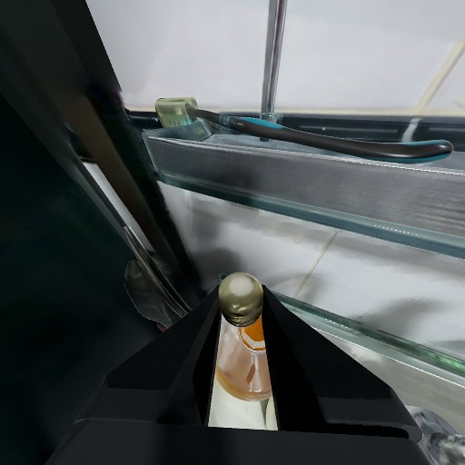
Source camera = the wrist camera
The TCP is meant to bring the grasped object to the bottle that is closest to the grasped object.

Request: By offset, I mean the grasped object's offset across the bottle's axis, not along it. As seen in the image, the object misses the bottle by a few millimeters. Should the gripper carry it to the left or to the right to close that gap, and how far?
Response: To the right, 12.8 mm
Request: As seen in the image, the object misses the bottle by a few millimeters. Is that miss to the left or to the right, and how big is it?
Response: To the left, 12.8 mm
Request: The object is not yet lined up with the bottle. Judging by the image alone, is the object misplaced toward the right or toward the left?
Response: Toward the left
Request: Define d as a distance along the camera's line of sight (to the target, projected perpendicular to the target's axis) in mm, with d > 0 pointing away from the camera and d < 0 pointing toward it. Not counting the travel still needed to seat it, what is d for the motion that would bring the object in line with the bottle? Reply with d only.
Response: -8.2
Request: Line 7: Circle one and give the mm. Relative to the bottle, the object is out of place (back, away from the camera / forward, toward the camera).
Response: Back, away from the camera, 8.2 mm
